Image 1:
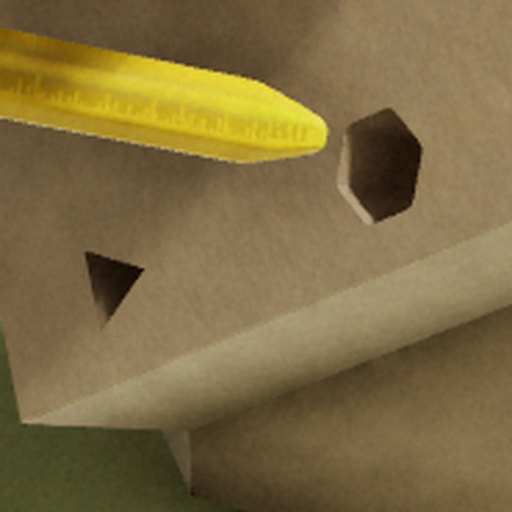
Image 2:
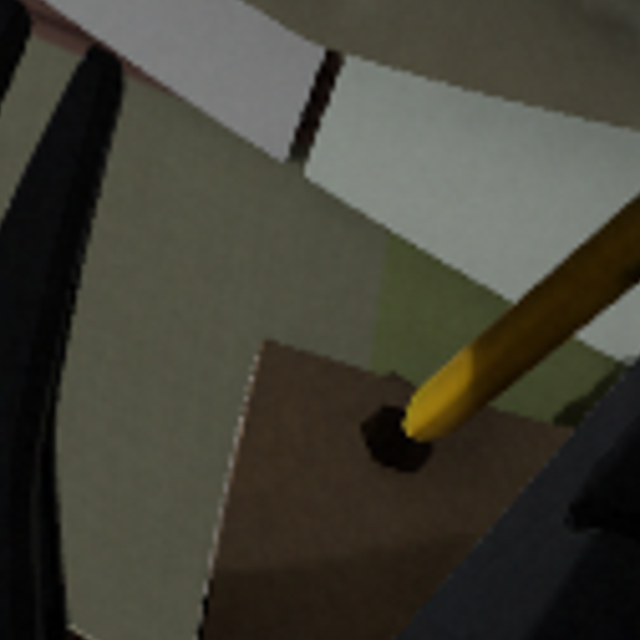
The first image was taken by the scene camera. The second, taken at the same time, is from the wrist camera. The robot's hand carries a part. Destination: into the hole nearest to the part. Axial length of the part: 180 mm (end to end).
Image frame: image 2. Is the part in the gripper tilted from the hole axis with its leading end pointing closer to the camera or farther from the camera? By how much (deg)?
farther, 5°
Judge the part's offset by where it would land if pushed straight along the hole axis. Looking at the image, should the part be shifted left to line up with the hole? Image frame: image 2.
Yes
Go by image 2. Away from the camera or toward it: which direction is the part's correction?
Away from the camera.
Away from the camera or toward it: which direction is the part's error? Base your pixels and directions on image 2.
Toward the camera.
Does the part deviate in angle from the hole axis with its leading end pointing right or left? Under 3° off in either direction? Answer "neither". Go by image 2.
left
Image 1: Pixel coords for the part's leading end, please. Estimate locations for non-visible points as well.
(320, 136)
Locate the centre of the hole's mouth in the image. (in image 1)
(379, 166)
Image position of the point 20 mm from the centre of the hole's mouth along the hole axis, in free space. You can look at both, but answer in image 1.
(239, 146)
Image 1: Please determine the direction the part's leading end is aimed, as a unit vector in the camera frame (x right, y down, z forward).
[0.76, 0.06, 0.65]
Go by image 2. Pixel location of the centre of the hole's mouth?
(398, 438)
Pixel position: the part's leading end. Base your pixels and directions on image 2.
(413, 429)
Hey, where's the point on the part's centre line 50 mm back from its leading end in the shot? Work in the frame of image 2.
(604, 267)
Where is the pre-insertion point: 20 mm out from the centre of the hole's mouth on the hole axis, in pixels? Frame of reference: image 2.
(433, 357)
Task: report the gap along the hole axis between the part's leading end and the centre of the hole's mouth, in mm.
7 mm
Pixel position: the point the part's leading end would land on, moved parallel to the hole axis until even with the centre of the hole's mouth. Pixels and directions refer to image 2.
(402, 455)
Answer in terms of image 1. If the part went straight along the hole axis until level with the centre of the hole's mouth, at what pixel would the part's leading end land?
(367, 143)
